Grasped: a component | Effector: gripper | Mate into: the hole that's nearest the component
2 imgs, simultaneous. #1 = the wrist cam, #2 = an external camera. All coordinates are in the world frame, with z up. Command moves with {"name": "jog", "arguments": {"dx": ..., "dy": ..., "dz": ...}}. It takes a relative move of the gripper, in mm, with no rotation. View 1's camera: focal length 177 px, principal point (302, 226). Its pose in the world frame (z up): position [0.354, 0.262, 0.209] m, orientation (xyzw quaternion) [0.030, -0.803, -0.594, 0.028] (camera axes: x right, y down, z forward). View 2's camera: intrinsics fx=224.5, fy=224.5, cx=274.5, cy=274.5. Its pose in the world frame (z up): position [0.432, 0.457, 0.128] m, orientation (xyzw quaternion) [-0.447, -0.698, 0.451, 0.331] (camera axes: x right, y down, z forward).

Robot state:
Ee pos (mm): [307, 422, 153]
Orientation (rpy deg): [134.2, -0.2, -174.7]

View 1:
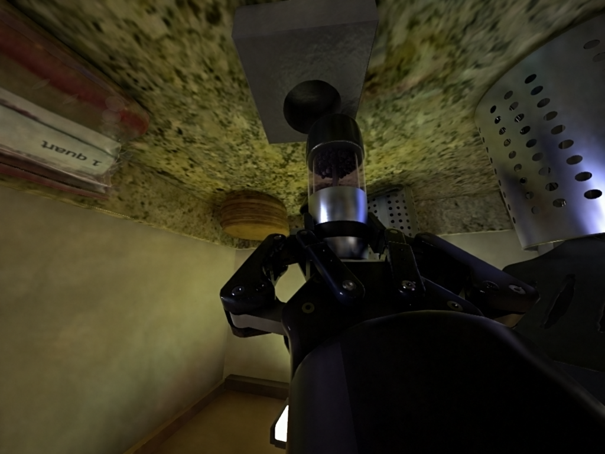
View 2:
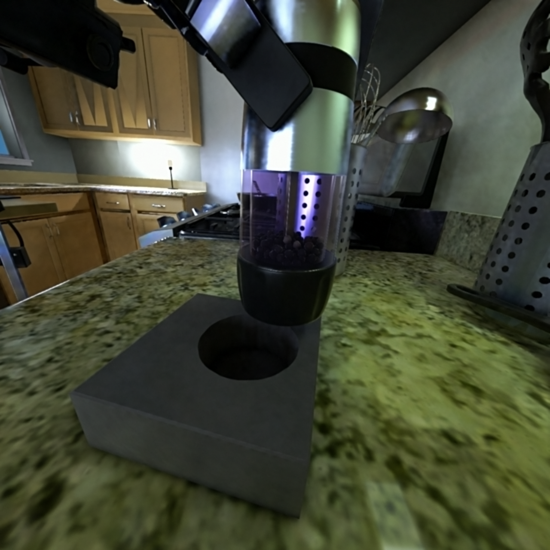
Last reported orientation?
[134.2, -0.2, -174.7]

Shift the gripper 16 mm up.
{"name": "jog", "arguments": {"dx": 0, "dy": 0, "dz": 16}}

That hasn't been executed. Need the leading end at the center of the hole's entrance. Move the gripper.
{"name": "jog", "arguments": {"dx": 24, "dy": -12, "dz": -17}}
